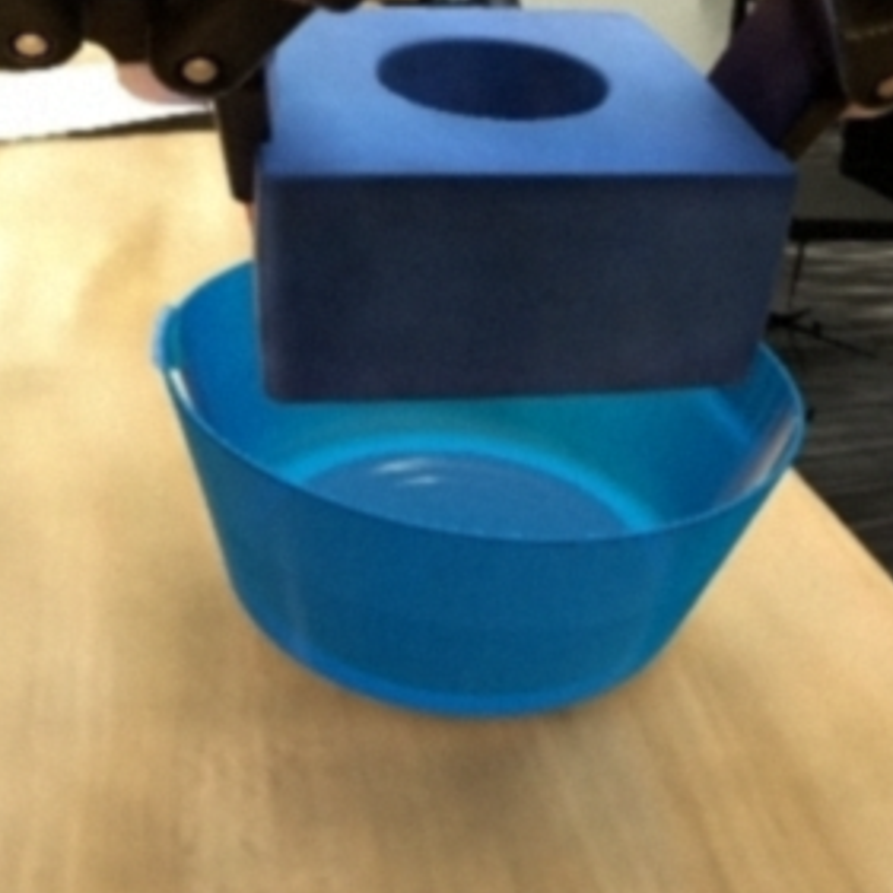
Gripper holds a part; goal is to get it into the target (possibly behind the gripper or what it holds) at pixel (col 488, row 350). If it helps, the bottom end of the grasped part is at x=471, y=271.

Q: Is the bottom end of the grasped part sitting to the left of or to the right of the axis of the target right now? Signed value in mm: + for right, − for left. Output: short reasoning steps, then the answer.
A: Lower end at x=471, y=271, target at x=488, y=350
Gap along the axis ≈ 16.3 mm
Pushed straight in, it lands at x=462, y=354
Its miss has a component of 25.2 px left
Scale that way ≈ 5.42 px/mm
Offset = 25.2 / 5.42 = 4.6 mm
So: -4.6
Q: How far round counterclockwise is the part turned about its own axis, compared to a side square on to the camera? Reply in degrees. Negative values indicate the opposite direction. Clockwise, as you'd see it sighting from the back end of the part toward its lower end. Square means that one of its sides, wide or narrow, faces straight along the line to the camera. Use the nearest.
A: 13
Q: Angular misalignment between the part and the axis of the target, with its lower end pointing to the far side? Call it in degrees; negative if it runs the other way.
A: 9
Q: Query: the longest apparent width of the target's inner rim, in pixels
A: 623 px
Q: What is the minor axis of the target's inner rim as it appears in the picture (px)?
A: 286 px
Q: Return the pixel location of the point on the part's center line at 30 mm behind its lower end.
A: x=485, y=112
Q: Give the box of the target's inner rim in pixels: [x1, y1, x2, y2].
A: [178, 241, 796, 536]
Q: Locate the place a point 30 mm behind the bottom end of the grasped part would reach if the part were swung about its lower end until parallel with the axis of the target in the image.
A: x=487, y=105
